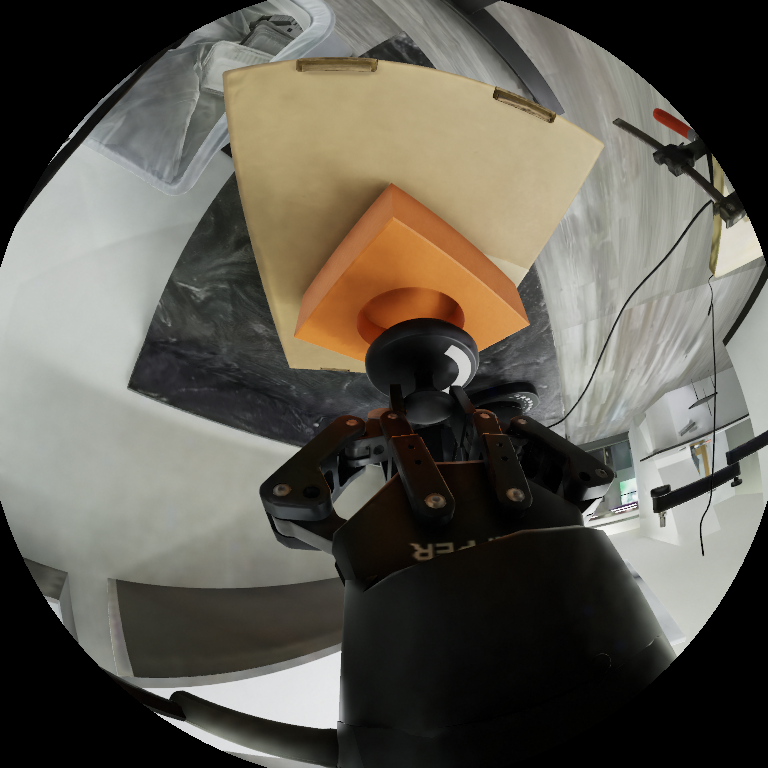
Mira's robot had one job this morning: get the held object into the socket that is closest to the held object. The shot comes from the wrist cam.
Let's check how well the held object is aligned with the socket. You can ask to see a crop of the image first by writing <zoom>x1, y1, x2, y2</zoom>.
<zoom>310, 260, 530, 480</zoom>
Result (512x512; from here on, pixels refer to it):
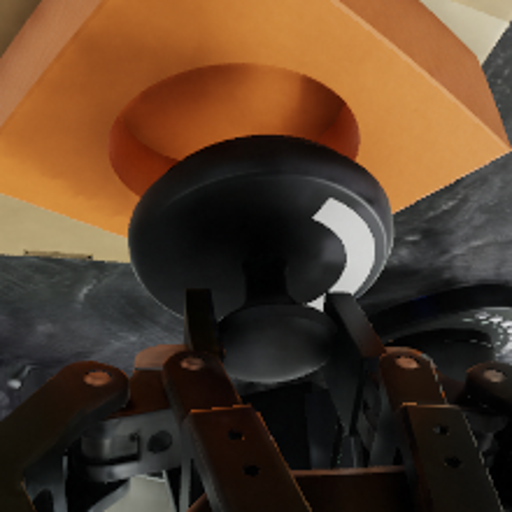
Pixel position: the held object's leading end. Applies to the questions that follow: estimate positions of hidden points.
[259, 222]
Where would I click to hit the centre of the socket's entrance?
[234, 153]
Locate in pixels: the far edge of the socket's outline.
[240, 219]
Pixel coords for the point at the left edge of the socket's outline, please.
[110, 163]
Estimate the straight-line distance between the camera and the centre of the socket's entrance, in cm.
19.7 cm
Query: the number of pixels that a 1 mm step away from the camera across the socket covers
2.0
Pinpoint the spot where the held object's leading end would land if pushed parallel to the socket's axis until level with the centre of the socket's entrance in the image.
[254, 162]
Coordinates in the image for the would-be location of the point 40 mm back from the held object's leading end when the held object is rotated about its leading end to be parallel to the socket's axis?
[267, 351]
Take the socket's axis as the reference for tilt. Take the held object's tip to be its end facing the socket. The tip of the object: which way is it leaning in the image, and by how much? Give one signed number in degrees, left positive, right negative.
2°
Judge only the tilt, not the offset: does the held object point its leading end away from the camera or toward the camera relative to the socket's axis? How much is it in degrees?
away, 10°
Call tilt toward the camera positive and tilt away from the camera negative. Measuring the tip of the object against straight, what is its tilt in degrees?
-10°
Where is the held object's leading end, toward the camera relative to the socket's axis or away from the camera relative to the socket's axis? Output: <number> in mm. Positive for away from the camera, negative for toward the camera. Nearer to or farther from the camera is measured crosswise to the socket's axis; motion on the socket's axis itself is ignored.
5.3
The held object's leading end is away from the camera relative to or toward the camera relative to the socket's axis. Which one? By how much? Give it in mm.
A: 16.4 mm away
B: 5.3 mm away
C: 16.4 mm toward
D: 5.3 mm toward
B
